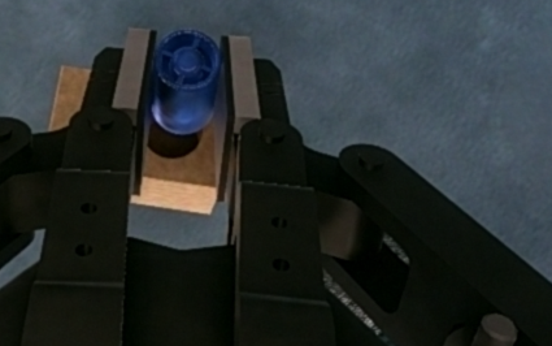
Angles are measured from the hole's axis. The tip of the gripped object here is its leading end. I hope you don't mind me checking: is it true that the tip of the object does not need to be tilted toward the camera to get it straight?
Yes
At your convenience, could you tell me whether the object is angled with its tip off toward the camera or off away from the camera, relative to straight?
Toward
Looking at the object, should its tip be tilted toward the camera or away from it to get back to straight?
away
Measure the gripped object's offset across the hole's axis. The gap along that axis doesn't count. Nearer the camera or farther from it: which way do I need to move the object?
Nearer the camera.
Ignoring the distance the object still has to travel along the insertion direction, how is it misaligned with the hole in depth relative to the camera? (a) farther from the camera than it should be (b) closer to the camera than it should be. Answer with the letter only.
a
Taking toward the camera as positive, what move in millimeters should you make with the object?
1.5 mm
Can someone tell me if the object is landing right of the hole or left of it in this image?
It's landing right of it.
